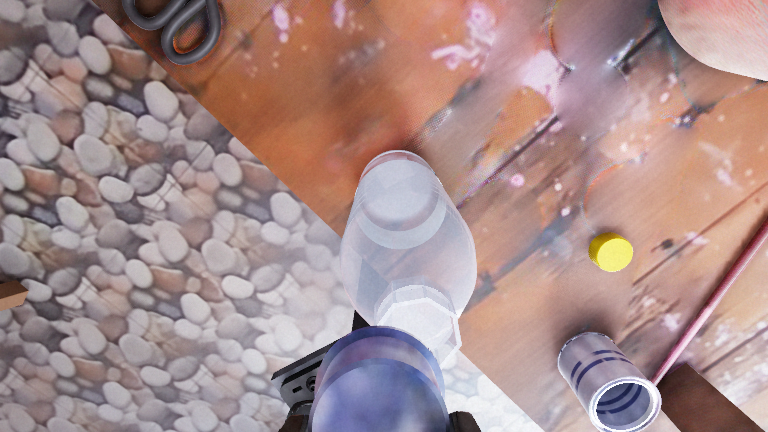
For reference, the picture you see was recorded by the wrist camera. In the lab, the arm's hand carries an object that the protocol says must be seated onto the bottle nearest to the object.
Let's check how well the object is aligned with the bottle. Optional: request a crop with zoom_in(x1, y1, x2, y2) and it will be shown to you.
zoom_in(250, 152, 530, 432)
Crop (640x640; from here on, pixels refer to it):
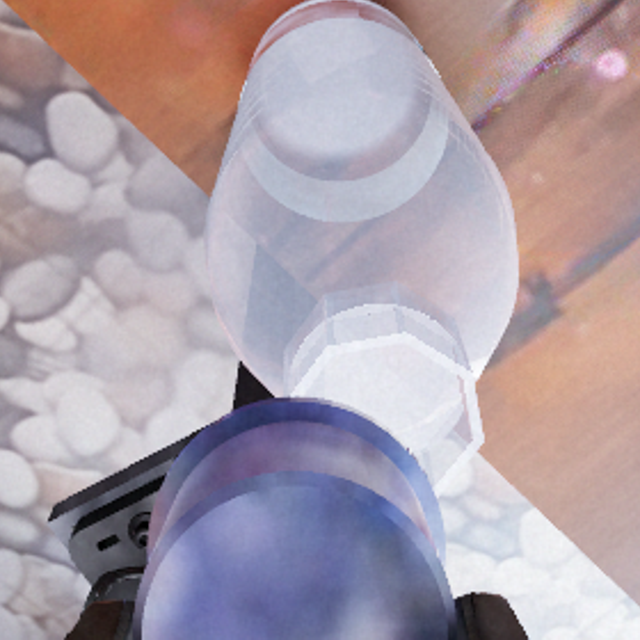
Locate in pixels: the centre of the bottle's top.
(384, 424)
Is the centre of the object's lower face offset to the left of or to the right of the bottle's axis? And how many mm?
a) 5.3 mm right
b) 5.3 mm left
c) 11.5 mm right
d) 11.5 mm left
d
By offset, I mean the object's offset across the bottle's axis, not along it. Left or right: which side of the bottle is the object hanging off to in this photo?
left
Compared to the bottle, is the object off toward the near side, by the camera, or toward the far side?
Toward the far side, 0.7 mm.
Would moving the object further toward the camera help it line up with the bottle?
Yes
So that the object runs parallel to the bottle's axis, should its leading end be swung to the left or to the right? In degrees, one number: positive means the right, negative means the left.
1
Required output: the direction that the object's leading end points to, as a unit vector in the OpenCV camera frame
[0.00, -0.02, 1.00]
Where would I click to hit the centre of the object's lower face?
(296, 541)
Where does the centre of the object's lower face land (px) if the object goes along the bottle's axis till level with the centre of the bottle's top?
(298, 432)
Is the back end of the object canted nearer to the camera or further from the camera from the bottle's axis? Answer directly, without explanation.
nearer
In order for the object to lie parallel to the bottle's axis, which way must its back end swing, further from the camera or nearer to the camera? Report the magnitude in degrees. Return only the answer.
further, 15°
